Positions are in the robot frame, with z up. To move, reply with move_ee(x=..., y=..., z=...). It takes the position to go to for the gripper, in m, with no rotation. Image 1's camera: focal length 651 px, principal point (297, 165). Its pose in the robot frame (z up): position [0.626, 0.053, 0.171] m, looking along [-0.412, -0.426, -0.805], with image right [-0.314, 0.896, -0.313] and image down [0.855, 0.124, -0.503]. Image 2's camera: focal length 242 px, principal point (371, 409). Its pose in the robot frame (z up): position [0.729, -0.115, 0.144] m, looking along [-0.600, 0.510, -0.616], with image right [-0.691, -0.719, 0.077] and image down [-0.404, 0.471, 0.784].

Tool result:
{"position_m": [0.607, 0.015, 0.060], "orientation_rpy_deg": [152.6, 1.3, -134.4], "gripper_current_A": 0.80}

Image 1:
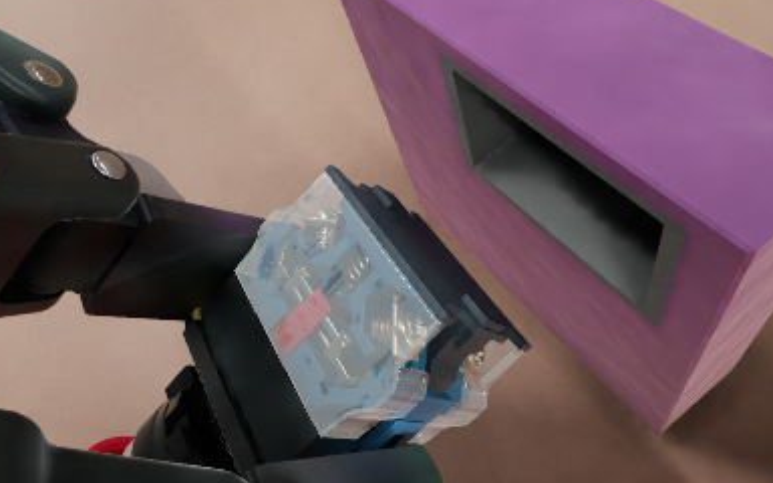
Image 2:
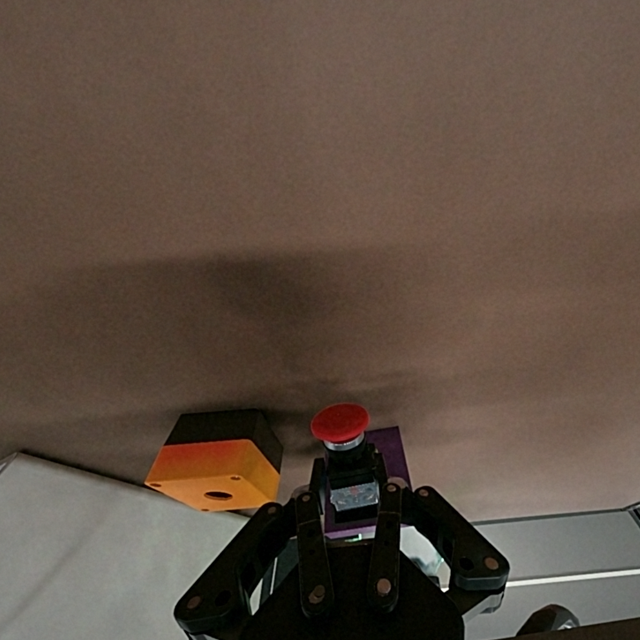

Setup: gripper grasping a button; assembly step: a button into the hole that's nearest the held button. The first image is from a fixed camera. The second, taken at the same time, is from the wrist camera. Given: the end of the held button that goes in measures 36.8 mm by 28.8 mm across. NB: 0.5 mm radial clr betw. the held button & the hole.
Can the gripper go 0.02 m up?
move_ee(x=0.607, y=0.015, z=0.080)
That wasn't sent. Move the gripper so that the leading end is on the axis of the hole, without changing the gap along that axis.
move_ee(x=0.610, y=0.019, z=0.061)
